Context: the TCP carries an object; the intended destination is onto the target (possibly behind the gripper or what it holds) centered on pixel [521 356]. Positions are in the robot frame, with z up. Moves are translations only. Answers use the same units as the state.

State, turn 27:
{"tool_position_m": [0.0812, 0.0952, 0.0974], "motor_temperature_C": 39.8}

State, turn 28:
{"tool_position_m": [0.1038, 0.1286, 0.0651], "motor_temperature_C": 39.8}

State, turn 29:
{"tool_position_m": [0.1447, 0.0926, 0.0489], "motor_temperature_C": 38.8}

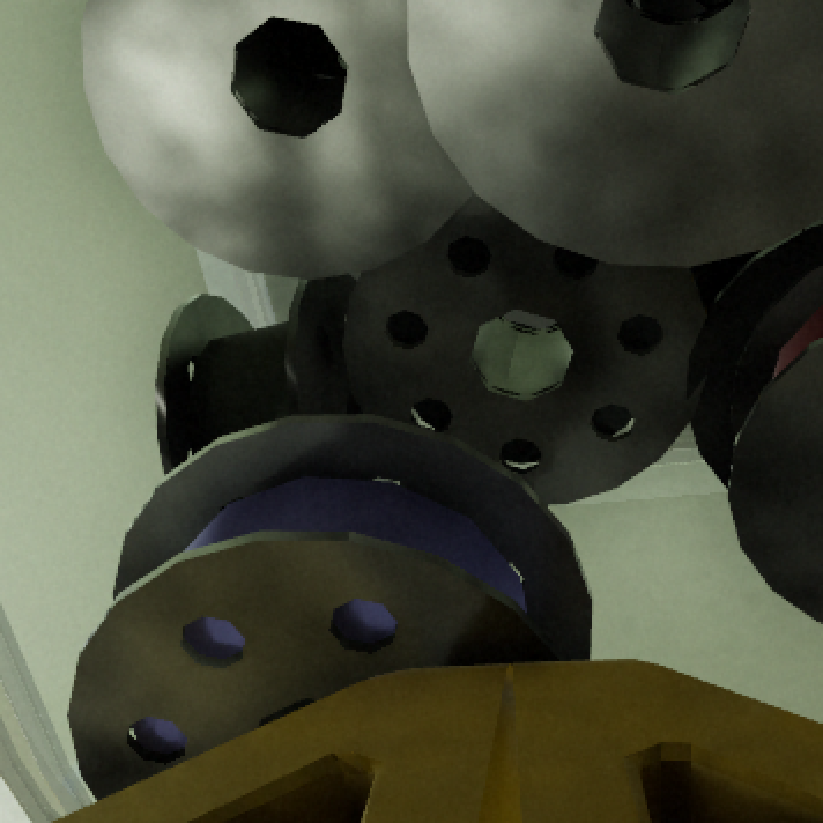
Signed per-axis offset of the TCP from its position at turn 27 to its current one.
[0.0635, -0.0026, -0.0485]
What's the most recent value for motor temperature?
38.8 C
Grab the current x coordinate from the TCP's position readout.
0.1447
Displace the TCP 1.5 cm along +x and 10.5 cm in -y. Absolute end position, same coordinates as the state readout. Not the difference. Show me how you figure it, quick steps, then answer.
Now at [0.1447, 0.0926, 0.0489]
Move by [0.0150, -0.1050, 0.0000]
x: 0.1447 + 0.0150 = 0.1597
y: 0.0926 - 0.1050 = -0.0124
z: 0.0489 + 0.0000 = 0.0489
=> [0.1597, -0.0124, 0.0489]
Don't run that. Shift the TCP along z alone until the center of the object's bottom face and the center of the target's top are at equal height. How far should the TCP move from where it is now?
[0.0000, 0.0000, -0.0297]
